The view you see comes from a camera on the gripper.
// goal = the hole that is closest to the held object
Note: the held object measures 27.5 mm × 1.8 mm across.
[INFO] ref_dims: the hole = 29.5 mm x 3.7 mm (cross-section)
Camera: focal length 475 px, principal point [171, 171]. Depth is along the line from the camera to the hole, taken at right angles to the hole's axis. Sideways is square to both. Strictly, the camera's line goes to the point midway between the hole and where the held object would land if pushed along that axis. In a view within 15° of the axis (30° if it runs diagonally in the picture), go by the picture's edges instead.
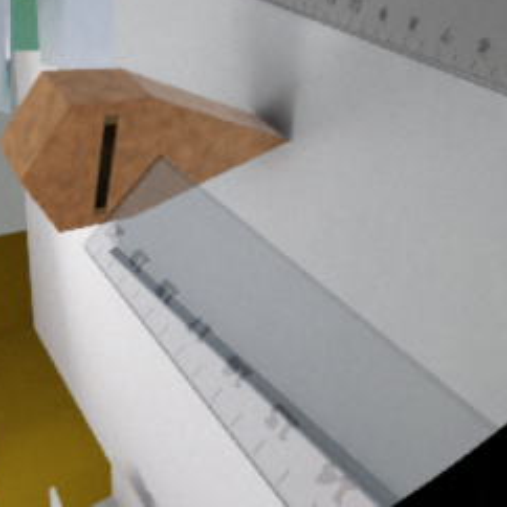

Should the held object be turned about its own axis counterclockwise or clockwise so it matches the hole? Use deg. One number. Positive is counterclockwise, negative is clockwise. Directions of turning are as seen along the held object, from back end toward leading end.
41
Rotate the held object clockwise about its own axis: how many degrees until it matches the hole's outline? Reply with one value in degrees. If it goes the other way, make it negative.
-41
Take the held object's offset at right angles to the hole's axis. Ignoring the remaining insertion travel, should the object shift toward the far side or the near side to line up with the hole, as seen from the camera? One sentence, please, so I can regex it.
It should shift toward the far side.
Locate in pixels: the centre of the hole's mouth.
[105, 168]
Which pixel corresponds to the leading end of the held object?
[123, 200]
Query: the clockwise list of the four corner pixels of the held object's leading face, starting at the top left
[160, 152], [163, 156], [86, 247], [81, 245]
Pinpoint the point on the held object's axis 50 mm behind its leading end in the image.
[284, 365]
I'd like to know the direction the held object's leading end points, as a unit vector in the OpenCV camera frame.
[-0.58, -0.48, 0.66]
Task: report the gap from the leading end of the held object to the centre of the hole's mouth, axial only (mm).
30 mm
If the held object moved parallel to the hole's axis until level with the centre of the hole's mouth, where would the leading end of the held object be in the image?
[75, 136]
